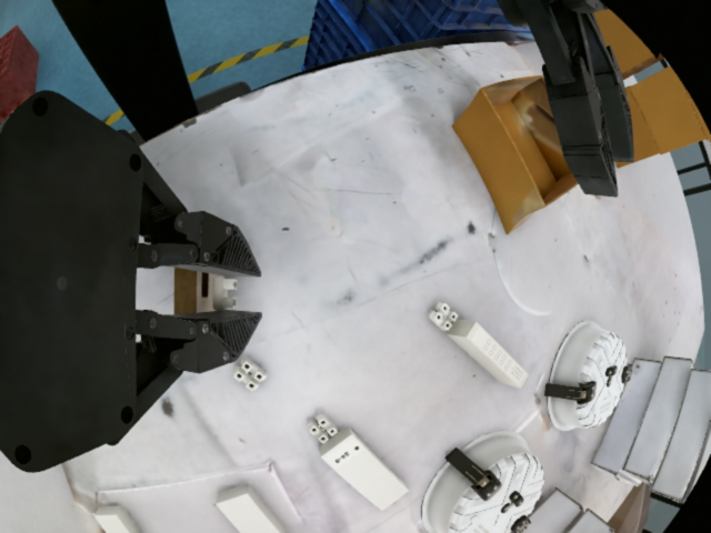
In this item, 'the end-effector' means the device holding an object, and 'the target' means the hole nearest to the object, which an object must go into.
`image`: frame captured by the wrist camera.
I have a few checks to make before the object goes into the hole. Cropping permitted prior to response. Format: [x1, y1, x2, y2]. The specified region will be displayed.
[150, 230, 270, 350]
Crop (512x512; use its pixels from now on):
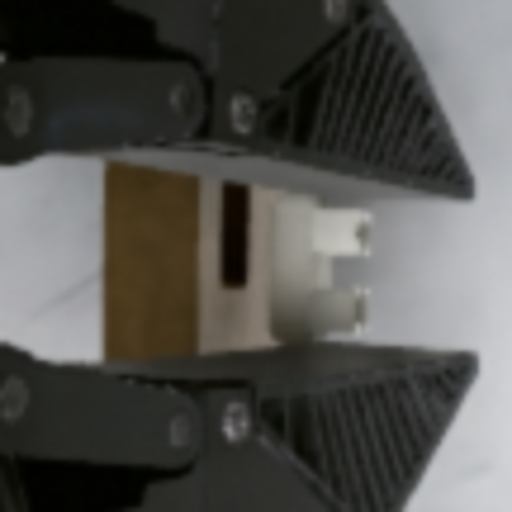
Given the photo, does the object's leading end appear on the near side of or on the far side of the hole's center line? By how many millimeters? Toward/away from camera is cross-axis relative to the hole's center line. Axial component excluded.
Hard to tell from this view: probably between 8.0 mm to the near side and 6.0 mm to the far side. I'd look again from closer, or from another side.
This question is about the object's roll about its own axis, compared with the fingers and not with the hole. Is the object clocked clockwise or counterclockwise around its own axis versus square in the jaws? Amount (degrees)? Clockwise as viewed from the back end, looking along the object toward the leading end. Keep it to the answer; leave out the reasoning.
0°
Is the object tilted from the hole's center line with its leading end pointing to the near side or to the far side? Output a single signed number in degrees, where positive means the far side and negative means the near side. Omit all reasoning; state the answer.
0
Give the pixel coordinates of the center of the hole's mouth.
(236, 206)
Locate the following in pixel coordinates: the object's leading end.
(276, 268)
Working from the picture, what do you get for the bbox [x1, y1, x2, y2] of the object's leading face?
[264, 193, 289, 343]
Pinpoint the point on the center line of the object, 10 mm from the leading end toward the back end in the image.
(338, 271)
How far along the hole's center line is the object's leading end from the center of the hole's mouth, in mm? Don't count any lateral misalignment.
6.2 mm
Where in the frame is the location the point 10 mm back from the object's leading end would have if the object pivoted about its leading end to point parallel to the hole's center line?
(338, 270)
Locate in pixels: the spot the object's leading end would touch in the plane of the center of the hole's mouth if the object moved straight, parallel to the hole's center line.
(239, 267)
